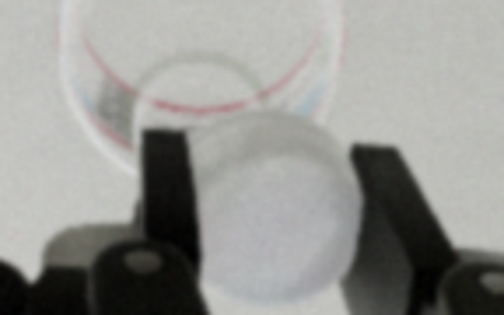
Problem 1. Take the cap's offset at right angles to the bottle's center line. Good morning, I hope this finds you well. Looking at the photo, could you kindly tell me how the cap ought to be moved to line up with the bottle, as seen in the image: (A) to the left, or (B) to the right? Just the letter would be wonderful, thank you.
A

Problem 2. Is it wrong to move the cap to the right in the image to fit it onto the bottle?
Yes

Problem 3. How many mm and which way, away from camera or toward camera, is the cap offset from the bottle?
2.1 mm toward the camera.

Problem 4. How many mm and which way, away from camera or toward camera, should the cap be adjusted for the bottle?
2.1 mm away from the camera.
